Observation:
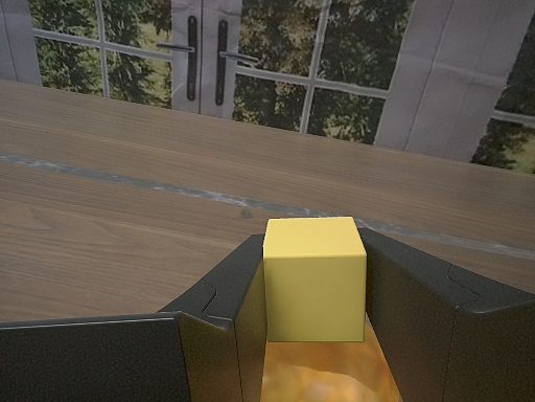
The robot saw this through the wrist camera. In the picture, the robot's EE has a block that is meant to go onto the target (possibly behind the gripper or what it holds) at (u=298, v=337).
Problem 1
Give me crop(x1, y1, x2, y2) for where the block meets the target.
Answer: crop(190, 192, 400, 402)
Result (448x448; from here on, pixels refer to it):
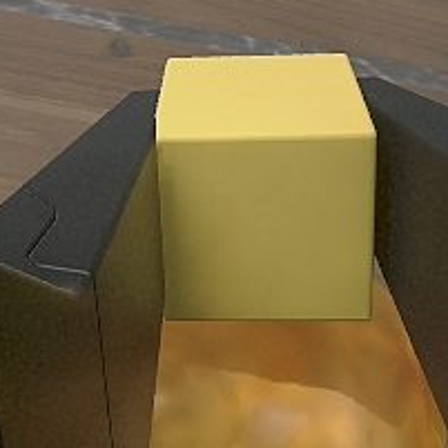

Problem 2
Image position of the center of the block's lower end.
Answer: [263, 261]

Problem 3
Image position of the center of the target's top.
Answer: [231, 310]

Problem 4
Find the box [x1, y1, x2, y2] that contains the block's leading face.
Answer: [162, 211, 373, 324]

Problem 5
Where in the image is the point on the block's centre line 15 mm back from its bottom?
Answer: [260, 159]

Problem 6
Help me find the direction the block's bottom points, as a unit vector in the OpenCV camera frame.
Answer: [0.06, 0.95, 0.31]

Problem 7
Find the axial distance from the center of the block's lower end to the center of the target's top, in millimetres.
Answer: 7 mm

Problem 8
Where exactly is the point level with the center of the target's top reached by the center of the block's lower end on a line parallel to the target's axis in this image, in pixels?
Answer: [253, 299]

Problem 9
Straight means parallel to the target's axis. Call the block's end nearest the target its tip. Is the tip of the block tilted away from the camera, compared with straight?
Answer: No

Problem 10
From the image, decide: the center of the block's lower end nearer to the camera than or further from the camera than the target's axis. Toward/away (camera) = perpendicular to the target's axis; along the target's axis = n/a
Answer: Further

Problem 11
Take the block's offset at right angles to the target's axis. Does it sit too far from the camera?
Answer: Yes.

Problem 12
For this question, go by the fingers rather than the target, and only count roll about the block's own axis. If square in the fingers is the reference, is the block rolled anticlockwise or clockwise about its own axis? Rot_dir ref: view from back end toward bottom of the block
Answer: Clockwise

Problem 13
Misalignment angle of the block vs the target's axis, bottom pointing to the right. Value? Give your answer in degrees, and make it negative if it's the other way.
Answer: 13

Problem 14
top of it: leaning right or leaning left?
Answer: left
